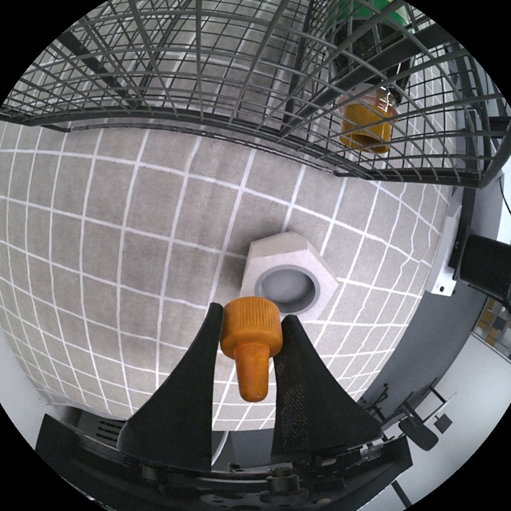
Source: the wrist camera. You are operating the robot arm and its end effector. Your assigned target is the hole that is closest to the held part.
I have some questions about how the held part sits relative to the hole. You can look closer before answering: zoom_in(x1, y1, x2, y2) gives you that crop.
zoom_in(140, 220, 370, 450)
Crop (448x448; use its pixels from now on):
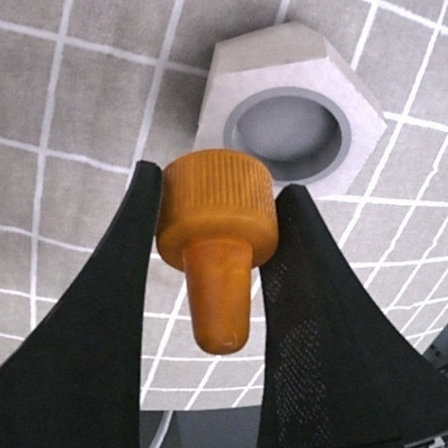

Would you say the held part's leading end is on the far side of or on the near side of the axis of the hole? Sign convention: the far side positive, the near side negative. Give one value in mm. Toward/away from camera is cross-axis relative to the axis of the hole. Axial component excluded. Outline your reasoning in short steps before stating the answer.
Leading end at [214, 189], hole at [287, 142]
Gap along the axis ≈ 31.4 mm
Pushed straight in, it lands at [229, 122]
Its miss has a component of 13.2 px to the near side
Scale that way ≈ 2.35 px/mm
Offset = 13.2 / 2.35 = 5.6 mm
Answer: -5.6

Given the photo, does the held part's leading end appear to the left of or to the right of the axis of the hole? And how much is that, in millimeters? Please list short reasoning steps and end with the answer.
Leading end at [214, 189], hole at [287, 142]
Gap along the axis ≈ 31.4 mm
Pushed straight in, it lands at [229, 122]
Its miss has a component of 59.8 px left
Scale that way ≈ 2.97 px/mm
Offset = 59.8 / 2.97 = 20.1 mm
Answer: 20.1 mm left

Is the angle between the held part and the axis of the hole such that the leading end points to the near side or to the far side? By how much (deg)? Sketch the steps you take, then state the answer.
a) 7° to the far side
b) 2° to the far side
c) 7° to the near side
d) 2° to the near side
If it were straight, the held part would be seen about 47° from end-on
It's seen about 49° from end-on
Its back end leans 49 - 47 = 2° to the far side, so its leading end points to the near side
Answer: d

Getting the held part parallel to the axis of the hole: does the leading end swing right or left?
Right

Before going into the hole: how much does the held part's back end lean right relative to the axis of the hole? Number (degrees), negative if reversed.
11
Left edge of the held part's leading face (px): [155, 189]
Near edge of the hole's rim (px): [294, 95]
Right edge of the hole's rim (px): [341, 147]
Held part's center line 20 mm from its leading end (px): [217, 251]
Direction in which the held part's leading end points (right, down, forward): [-0.06, -0.52, 0.85]
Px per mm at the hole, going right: 2.9
